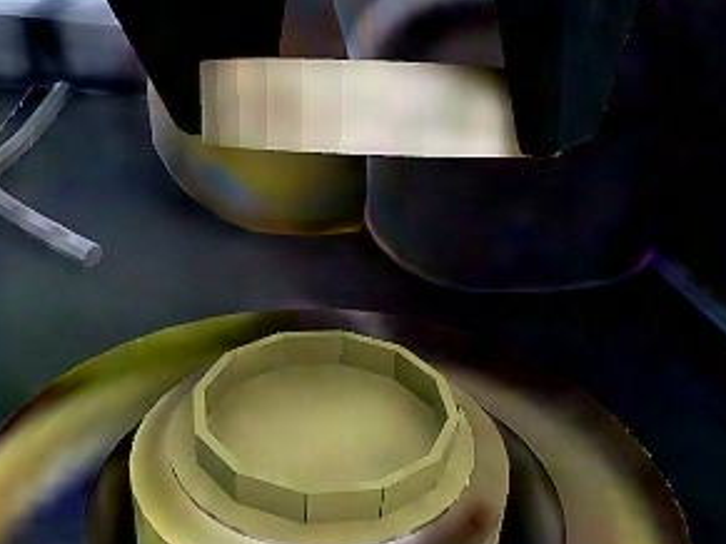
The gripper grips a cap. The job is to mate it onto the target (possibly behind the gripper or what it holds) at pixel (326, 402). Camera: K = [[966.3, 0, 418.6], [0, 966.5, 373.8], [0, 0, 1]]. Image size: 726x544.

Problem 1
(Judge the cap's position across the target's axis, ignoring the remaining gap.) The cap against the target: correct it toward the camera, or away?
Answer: toward the camera

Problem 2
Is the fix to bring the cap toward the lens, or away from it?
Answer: Toward the lens, 5.2 mm.

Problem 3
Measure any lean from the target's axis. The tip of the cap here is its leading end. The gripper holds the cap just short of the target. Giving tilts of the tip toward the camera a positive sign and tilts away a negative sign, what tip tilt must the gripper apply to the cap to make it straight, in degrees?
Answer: -21°

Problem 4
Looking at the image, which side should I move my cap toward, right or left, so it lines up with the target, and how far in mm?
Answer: Left, 4.8 mm

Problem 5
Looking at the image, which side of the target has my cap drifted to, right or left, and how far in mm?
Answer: Right, 4.8 mm

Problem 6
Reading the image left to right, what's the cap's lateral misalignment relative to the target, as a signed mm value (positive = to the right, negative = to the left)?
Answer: +4.8 mm

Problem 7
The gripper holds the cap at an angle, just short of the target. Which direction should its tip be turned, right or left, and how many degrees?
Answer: Left, 3 degrees

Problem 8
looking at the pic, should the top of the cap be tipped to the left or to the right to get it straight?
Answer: right
